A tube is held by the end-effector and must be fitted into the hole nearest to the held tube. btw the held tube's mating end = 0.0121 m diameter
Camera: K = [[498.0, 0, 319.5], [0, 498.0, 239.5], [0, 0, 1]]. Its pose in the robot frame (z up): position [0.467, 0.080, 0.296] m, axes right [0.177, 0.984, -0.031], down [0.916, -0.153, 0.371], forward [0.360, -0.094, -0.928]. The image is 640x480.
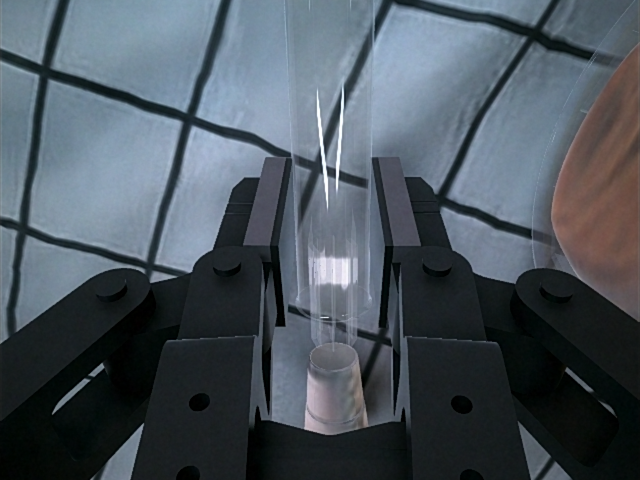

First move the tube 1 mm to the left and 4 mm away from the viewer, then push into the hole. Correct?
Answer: Yes. It's already straight, so go ahead.

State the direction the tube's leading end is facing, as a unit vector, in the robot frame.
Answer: [0.99, -0.15, -0.05]

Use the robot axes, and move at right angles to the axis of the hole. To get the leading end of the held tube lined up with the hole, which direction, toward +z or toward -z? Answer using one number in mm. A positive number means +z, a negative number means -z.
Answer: -4

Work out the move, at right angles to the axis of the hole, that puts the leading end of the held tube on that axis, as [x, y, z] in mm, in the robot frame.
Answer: [-0.1, -0.7, -3.6]

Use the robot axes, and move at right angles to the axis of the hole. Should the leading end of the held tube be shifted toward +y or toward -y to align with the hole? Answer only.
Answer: -y

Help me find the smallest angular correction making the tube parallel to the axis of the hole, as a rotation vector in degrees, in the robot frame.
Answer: [0, -2, 2]

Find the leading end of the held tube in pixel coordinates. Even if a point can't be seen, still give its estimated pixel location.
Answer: (334, 338)

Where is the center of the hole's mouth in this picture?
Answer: (333, 356)

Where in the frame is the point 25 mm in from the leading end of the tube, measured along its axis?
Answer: (333, 259)

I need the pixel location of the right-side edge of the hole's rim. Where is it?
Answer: (355, 355)

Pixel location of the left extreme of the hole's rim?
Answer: (310, 357)

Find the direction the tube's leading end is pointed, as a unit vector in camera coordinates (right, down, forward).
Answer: [0.02, 0.91, 0.42]

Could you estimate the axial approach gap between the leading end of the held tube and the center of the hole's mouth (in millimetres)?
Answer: 9

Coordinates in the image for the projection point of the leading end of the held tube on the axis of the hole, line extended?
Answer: (332, 331)

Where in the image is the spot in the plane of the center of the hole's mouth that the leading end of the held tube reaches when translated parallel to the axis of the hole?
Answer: (335, 363)

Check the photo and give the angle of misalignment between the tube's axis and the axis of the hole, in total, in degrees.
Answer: 2
